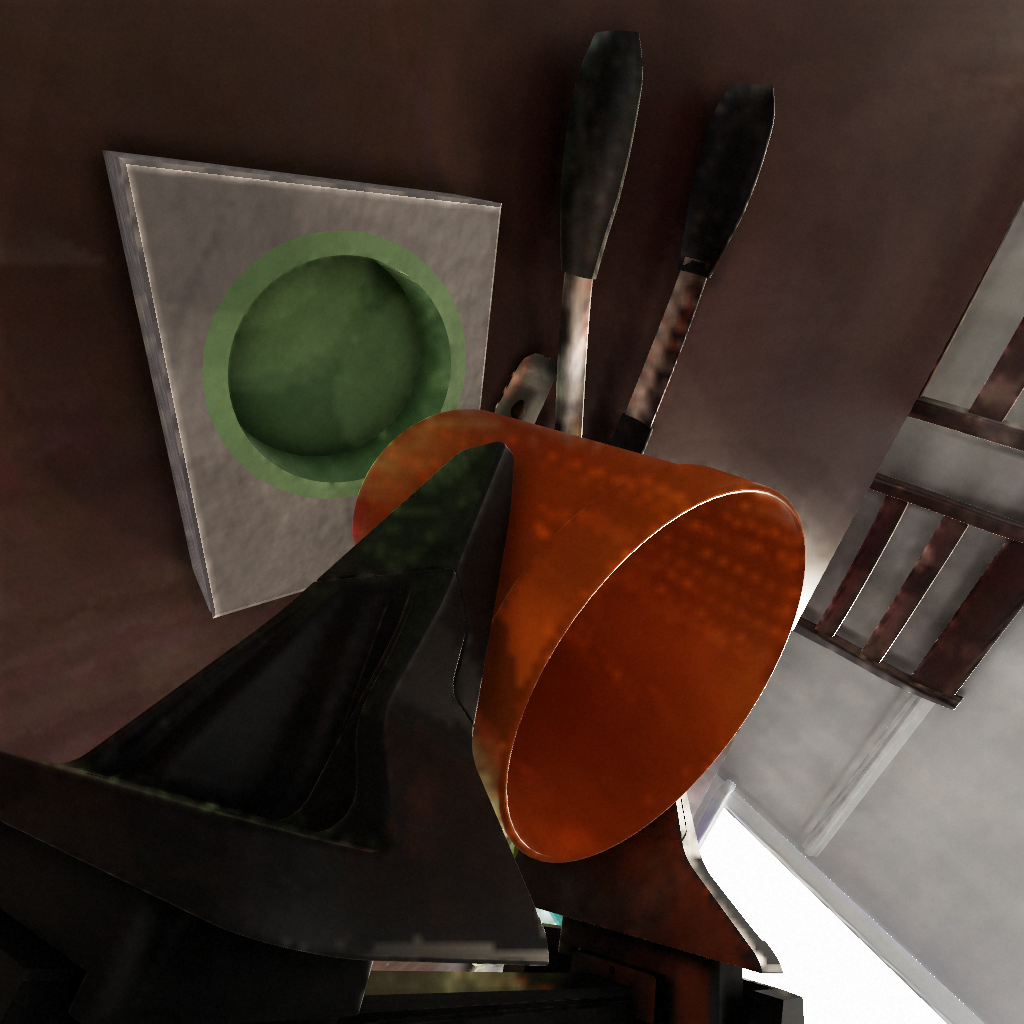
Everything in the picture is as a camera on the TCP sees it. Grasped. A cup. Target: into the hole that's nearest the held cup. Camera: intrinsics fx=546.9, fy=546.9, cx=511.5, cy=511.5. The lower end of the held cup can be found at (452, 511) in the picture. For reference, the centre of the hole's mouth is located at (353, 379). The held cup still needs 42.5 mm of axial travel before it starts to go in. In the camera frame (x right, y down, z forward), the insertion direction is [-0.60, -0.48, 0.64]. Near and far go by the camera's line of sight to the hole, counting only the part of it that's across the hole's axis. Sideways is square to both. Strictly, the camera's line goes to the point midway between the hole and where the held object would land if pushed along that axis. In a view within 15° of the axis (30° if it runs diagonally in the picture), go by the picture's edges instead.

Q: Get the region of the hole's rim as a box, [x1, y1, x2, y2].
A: [228, 255, 451, 482]
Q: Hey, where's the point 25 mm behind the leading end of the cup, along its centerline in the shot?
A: (499, 547)
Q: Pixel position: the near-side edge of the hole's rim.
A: (258, 294)
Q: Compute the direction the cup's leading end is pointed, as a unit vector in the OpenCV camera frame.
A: [-0.56, -0.37, 0.74]
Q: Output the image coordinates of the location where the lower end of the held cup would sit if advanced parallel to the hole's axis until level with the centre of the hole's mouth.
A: (387, 452)
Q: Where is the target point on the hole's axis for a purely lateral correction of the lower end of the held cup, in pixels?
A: (421, 433)
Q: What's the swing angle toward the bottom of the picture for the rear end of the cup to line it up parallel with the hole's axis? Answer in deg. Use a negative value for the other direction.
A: 3
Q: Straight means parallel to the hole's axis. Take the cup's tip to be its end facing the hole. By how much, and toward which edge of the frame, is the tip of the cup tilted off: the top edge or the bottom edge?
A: 3° toward the bottom edge
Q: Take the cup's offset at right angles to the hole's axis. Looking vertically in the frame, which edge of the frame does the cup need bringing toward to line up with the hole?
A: The top edge
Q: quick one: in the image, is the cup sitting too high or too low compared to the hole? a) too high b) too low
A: b
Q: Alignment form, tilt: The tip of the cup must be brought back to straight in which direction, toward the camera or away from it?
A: The tip must be brought back 8° toward the camera.
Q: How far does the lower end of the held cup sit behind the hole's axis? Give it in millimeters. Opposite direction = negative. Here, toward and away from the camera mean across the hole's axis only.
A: 27.0
